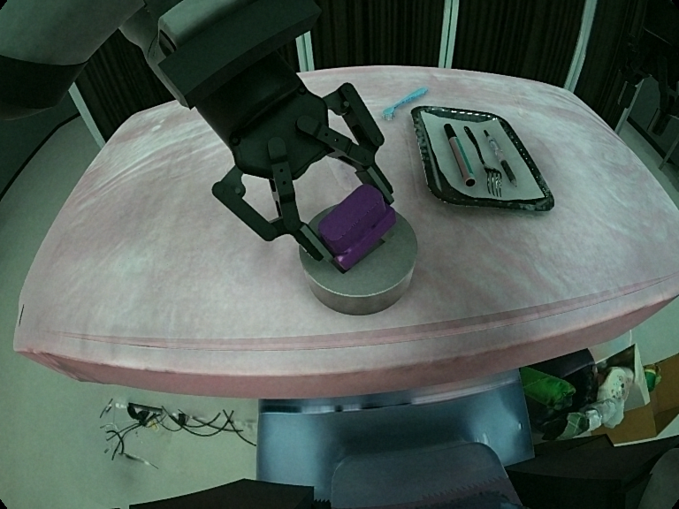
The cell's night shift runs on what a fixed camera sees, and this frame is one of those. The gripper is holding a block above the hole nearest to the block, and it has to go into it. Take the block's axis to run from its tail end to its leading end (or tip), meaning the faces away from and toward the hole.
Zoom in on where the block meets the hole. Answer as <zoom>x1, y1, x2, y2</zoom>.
<zoom>280, 170, 430, 320</zoom>
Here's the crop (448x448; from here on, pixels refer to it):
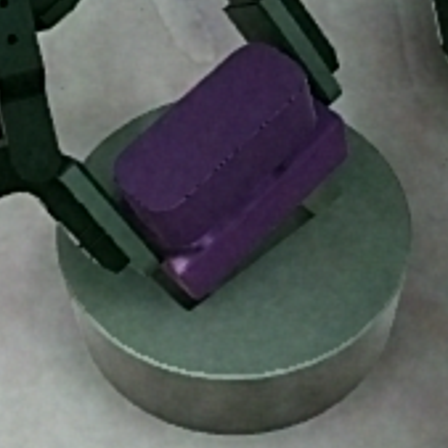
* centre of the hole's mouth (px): [233, 217]
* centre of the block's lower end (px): [240, 195]
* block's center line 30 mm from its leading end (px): [216, 139]
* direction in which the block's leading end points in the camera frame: [0.27, 0.44, 0.86]
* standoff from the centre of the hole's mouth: 11.6 mm

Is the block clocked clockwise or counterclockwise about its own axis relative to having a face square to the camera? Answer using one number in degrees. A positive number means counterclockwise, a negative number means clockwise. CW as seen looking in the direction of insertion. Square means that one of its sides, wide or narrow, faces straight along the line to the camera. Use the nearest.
25

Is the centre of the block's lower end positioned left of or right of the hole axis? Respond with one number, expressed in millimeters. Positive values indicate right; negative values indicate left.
2.1

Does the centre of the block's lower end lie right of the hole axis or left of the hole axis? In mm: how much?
right, 2.1 mm

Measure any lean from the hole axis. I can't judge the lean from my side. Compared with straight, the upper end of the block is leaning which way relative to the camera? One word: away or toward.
toward

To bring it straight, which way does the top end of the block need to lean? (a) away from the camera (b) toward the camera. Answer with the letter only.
a

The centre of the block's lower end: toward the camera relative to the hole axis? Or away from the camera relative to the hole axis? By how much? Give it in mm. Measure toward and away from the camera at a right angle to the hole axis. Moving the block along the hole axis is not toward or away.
toward, 0.8 mm

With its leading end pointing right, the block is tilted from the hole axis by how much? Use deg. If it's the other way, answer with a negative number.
11

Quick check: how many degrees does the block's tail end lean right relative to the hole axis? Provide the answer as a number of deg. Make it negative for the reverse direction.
-11
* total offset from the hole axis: 2.2 mm
